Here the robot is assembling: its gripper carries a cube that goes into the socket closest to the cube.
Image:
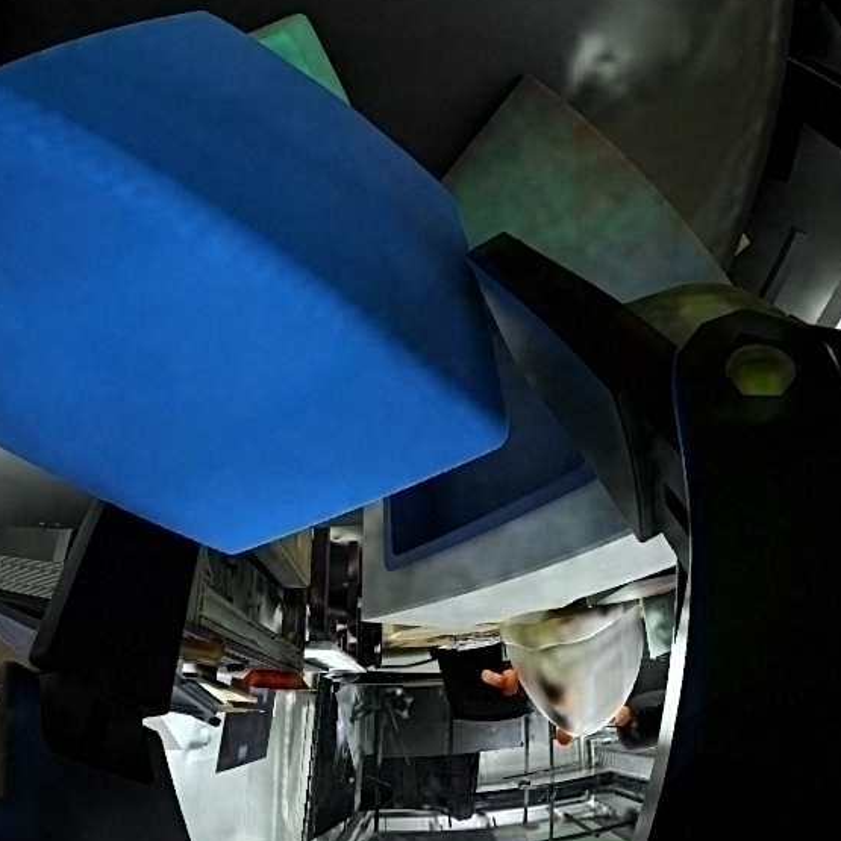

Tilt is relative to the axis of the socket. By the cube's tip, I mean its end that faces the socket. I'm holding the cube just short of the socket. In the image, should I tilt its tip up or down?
Up

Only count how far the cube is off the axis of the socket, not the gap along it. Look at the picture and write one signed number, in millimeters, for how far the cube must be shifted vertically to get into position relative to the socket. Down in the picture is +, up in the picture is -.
-2 mm

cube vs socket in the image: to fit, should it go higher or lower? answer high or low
high

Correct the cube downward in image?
No

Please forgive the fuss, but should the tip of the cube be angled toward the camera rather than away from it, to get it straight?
Yes

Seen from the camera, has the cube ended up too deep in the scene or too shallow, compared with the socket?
Too shallow

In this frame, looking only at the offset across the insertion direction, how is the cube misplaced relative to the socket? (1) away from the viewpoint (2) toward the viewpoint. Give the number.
2
